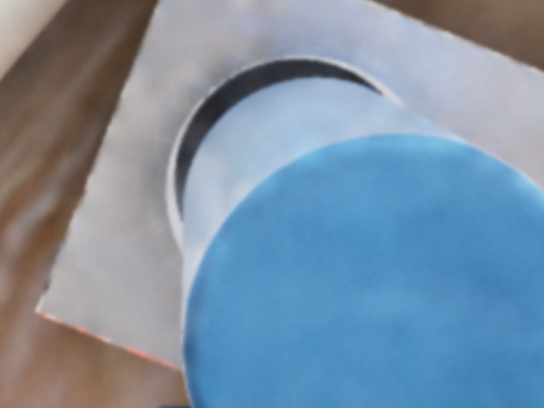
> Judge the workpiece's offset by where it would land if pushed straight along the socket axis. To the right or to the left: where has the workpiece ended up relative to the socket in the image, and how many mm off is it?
To the right, 1.6 mm
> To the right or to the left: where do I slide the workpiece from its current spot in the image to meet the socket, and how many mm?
To the left, 1.6 mm
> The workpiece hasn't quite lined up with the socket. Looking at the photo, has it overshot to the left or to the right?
It has overshot to the right.
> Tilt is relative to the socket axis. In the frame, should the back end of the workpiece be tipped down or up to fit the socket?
up
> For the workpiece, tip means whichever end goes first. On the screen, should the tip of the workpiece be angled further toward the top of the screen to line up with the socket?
No
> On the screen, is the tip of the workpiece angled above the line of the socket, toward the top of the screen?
Yes
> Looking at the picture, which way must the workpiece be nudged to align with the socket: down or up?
Up
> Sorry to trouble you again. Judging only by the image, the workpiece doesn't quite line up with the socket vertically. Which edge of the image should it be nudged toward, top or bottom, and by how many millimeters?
Top, 1.8 mm
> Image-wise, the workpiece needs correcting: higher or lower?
Higher
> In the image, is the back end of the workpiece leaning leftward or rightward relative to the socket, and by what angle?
Rightward, 3°
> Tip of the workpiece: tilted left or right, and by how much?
Left by 3°
